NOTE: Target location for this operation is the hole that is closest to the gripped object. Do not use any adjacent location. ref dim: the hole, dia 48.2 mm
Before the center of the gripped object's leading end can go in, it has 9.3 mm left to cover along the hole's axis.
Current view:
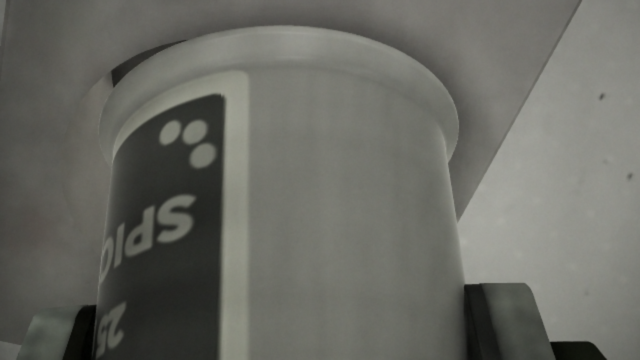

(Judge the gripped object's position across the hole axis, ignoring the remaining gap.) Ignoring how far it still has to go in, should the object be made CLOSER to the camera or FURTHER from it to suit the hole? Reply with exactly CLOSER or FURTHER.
FURTHER
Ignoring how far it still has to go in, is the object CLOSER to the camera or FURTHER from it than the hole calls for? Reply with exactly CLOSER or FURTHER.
CLOSER
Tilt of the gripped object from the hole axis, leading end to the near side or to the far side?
Near side
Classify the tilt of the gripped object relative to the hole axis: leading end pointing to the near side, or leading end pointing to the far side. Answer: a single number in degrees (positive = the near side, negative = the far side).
+26
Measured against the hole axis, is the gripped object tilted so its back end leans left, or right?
Right
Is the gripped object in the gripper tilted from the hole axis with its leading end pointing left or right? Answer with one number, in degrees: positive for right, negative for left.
-3
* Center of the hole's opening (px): (226, 189)
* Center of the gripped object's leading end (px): (280, 134)
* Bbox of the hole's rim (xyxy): [61, 37, 385, 307]
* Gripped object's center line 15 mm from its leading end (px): (283, 240)
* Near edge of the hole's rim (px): (234, 38)
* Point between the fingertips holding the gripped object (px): (287, 346)
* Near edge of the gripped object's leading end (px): (302, 15)
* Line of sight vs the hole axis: 35°
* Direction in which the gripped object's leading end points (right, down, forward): [-0.04, -0.86, 0.51]
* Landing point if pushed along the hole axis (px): (281, 101)
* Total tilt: 26°
